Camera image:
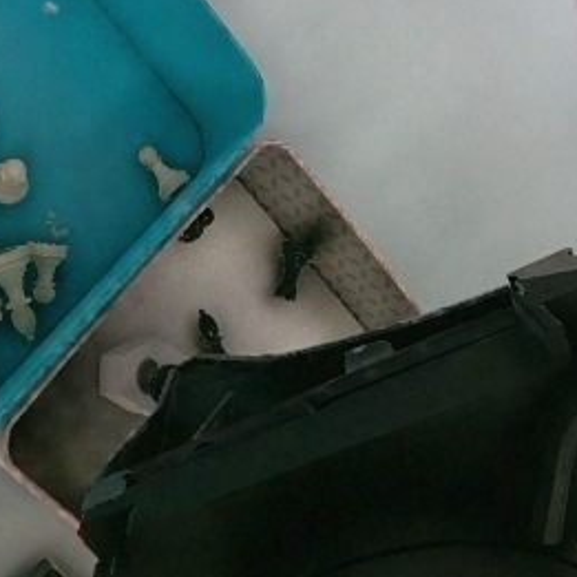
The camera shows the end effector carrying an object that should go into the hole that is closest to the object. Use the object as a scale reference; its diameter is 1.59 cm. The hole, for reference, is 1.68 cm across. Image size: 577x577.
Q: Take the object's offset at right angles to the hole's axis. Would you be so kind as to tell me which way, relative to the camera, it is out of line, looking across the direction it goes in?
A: Toward the camera

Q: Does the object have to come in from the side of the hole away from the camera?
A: No

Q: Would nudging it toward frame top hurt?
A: No
